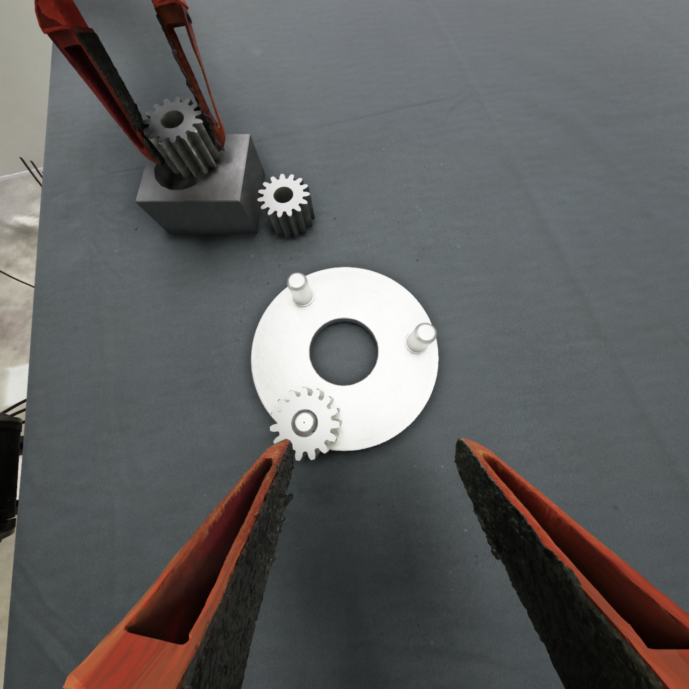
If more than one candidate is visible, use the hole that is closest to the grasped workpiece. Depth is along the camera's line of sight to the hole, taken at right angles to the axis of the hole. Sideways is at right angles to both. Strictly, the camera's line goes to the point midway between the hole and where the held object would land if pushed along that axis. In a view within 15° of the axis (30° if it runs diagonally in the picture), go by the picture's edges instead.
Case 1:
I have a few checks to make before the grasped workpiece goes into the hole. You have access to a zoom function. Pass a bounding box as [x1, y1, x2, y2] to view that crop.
[110, 70, 270, 230]
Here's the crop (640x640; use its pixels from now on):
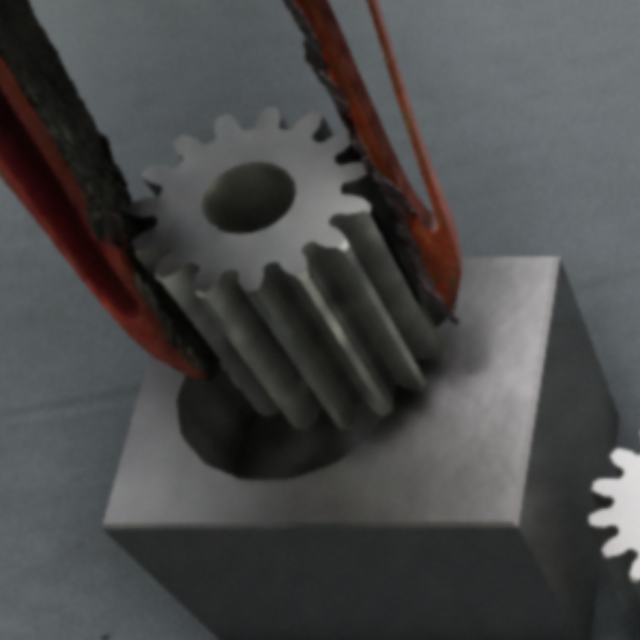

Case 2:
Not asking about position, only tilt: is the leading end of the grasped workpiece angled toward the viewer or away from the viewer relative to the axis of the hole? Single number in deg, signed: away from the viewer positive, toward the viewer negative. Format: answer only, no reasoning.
+0.5
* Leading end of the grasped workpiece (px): (340, 343)
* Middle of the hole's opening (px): (287, 389)
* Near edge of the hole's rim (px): (334, 463)
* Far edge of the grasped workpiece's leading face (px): (294, 275)
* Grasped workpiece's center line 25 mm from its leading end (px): (250, 200)
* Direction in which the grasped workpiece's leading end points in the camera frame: [0.03, 0.24, 0.97]
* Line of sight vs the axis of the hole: 56.2°
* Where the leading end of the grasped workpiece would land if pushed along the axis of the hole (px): (348, 356)
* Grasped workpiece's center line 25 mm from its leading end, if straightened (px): (250, 199)
